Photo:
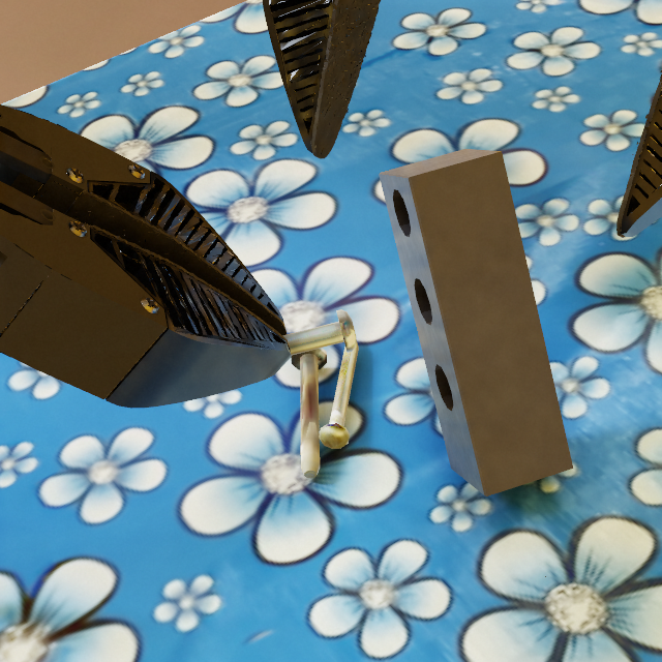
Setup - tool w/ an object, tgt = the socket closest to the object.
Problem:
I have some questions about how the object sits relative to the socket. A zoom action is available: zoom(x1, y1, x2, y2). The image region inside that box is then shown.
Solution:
zoom(220, 250, 470, 500)
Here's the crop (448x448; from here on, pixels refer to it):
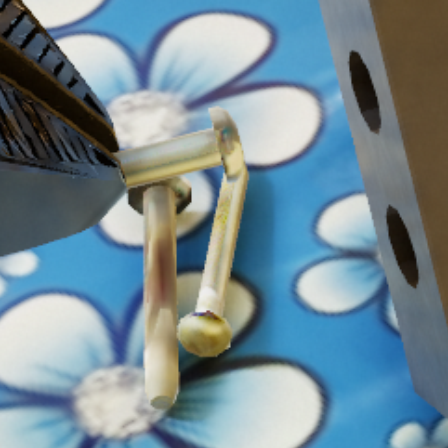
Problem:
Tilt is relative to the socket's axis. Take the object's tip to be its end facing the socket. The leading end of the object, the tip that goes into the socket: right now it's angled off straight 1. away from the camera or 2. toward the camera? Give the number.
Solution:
2
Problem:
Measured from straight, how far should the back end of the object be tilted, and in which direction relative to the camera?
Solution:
10°, toward the camera
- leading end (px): [240, 140]
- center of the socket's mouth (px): [364, 92]
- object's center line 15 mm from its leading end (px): [142, 165]
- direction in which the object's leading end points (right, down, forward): [0.97, -0.25, 0.00]
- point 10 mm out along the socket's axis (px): [301, 110]
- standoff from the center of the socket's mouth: 19.9 mm
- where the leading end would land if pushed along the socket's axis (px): [365, 103]
